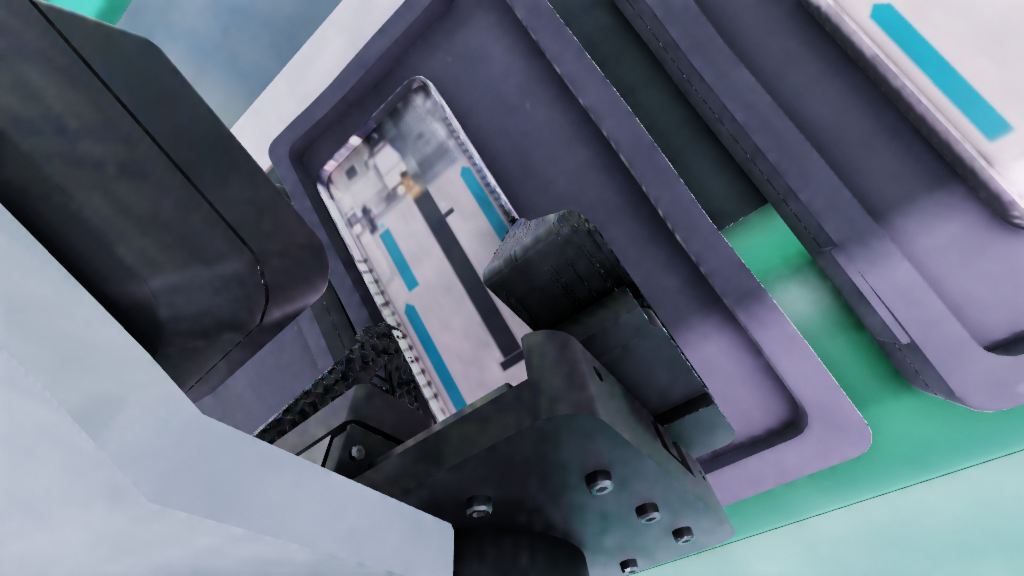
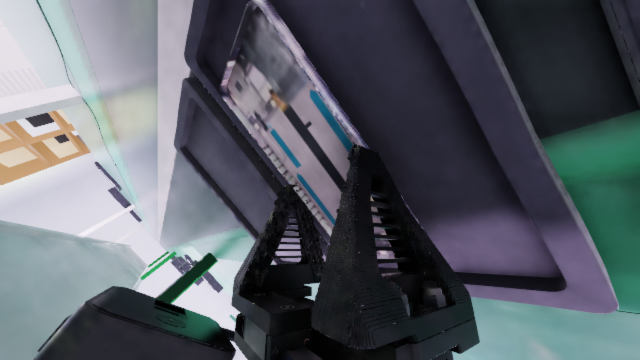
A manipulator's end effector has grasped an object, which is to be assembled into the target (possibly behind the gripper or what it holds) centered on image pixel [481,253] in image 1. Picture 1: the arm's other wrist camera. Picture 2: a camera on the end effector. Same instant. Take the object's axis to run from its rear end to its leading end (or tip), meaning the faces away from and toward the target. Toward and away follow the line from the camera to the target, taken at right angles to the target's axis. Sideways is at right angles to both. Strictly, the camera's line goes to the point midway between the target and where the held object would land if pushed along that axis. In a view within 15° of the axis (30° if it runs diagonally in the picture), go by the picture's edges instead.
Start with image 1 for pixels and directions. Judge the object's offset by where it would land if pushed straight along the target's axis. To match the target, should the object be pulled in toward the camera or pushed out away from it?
Pulled in
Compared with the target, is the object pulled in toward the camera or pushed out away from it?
Pushed out
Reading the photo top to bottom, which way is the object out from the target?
Toward the bottom
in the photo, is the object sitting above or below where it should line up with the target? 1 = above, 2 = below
2
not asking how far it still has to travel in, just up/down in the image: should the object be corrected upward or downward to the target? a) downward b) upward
b
